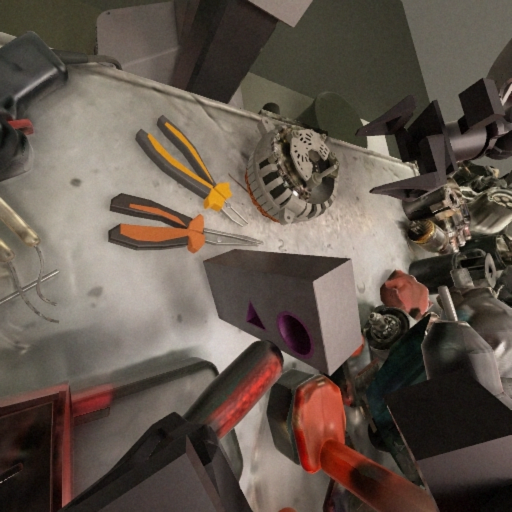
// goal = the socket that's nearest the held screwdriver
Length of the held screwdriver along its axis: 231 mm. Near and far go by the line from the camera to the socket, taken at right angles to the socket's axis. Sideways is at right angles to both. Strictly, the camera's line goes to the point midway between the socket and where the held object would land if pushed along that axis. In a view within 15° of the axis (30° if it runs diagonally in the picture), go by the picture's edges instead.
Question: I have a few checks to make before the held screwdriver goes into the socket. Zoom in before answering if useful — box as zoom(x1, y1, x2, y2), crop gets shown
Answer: zoom(190, 270, 350, 430)
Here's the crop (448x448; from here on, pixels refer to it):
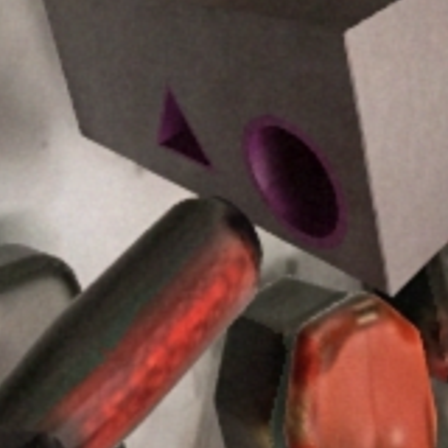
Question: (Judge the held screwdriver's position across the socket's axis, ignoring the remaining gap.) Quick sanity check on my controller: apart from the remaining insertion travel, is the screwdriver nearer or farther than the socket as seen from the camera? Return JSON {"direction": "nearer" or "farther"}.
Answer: {"direction": "farther"}
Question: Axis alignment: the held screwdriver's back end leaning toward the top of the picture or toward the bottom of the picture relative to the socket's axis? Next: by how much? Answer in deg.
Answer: down, 10°
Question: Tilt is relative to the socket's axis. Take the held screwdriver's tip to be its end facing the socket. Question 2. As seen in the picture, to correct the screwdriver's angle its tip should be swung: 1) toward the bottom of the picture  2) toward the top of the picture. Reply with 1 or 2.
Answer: 1
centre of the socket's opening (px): (292, 181)
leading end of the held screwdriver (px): (232, 227)
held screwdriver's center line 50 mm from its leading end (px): (96, 380)
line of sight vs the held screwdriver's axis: 61°
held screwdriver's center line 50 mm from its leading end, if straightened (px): (71, 347)
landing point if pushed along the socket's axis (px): (288, 186)
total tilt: 10°
